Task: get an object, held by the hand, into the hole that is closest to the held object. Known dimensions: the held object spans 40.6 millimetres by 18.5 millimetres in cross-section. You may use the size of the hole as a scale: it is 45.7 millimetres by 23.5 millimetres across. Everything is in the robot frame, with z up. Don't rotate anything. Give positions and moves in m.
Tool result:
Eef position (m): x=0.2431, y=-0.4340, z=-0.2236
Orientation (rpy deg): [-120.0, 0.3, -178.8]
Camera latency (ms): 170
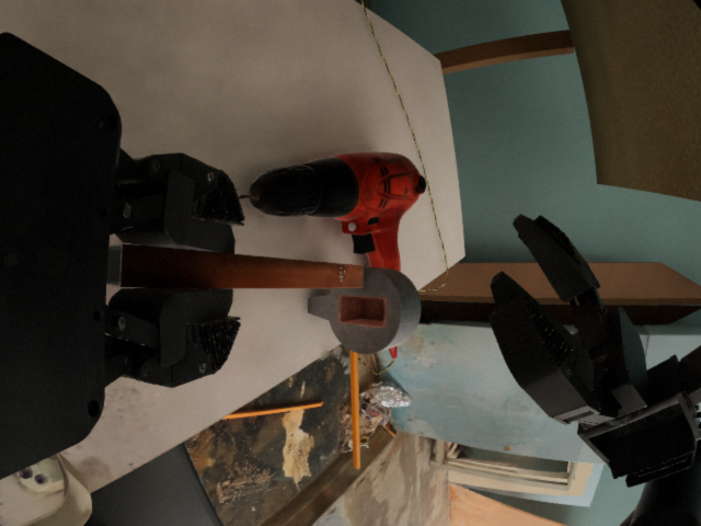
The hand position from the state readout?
x=0.2431, y=-0.4340, z=-0.2236
